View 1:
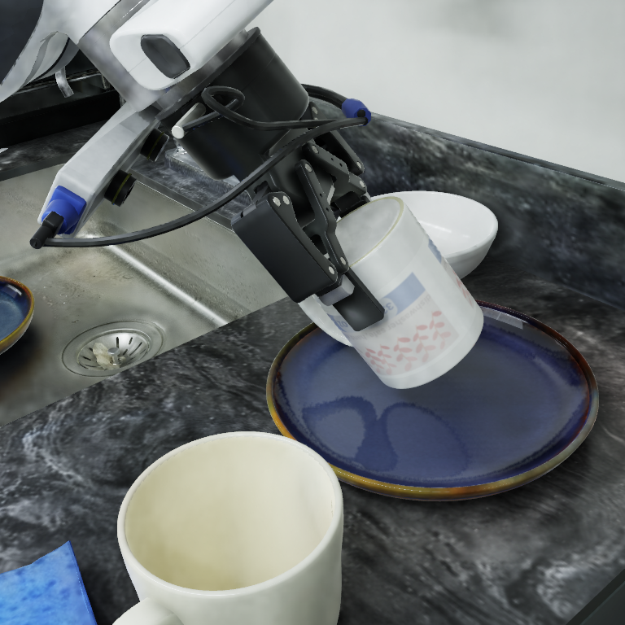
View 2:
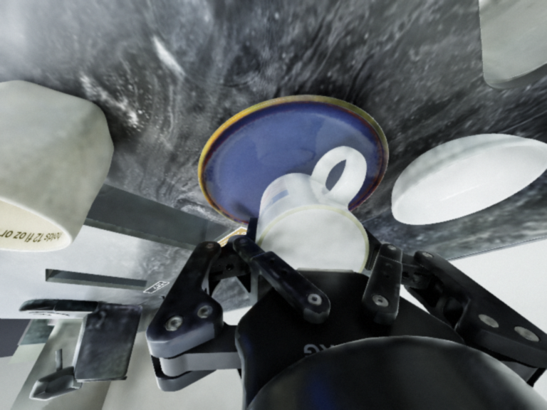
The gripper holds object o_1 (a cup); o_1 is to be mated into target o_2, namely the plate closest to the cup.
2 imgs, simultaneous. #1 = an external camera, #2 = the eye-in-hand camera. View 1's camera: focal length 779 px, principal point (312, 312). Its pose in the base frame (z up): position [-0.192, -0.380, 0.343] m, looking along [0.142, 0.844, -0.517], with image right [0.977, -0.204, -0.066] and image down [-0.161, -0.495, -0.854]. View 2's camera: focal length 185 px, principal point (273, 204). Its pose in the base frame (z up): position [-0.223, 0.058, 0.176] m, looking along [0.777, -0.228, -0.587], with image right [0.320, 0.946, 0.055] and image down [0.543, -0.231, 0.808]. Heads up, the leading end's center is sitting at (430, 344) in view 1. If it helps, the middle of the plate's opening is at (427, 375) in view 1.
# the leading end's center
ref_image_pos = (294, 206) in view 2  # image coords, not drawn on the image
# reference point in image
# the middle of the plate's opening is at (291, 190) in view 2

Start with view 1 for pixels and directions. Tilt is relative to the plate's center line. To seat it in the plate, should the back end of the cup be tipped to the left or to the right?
right
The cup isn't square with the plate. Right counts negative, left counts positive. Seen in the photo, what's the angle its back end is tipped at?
32°
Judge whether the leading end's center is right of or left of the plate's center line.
Right
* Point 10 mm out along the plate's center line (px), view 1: (427, 363)
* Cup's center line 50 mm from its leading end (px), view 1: (389, 290)
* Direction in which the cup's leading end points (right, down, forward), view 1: [0.59, 0.71, 0.39]
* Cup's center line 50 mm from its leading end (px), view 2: (301, 227)
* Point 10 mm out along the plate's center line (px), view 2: (292, 196)
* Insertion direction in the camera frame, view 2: [-0.06, -0.81, 0.59]
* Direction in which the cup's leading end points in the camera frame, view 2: [-0.02, -0.37, 0.93]
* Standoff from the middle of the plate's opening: 24.8 mm
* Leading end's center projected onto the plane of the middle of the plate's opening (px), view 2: (292, 190)
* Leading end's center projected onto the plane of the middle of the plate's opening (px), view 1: (430, 374)
